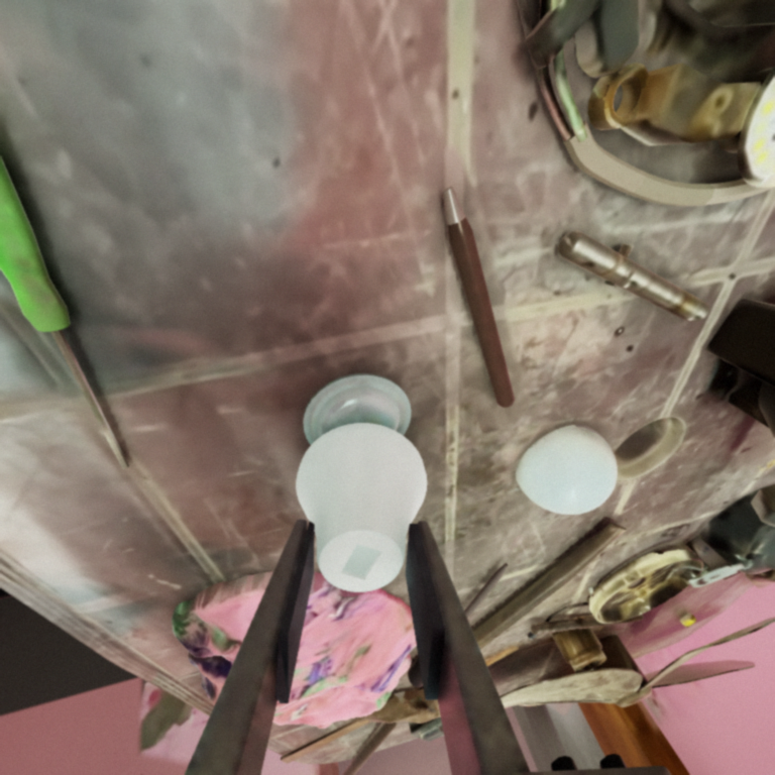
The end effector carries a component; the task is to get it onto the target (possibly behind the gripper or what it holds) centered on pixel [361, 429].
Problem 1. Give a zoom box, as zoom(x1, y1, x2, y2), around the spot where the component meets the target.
zoom(230, 320, 510, 600)
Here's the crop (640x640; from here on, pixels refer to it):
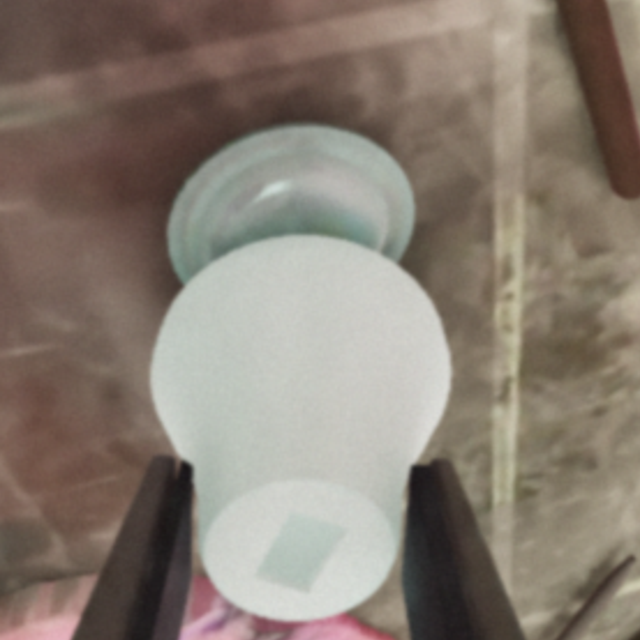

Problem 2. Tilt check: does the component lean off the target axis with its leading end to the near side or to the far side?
Far side

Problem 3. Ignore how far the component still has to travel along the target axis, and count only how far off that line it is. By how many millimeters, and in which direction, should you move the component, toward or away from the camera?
21 mm toward the camera

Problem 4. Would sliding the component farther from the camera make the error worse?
Yes

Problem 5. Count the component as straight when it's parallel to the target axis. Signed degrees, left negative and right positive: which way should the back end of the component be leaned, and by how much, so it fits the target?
+8°

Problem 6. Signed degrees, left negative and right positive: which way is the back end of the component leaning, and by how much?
-8°

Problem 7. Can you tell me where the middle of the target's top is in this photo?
(299, 249)

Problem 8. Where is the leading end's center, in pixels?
(303, 358)

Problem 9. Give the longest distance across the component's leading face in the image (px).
284 px

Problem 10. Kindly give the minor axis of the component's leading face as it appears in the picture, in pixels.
234 px

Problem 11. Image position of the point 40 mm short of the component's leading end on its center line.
(300, 515)

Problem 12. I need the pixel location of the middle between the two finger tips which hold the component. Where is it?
(301, 520)

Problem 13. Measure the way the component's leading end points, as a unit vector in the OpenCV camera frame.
[-0.06, -0.36, 0.93]

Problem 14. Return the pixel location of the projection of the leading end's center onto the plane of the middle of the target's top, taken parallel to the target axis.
(296, 327)

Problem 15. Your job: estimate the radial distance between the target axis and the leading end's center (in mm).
21 mm
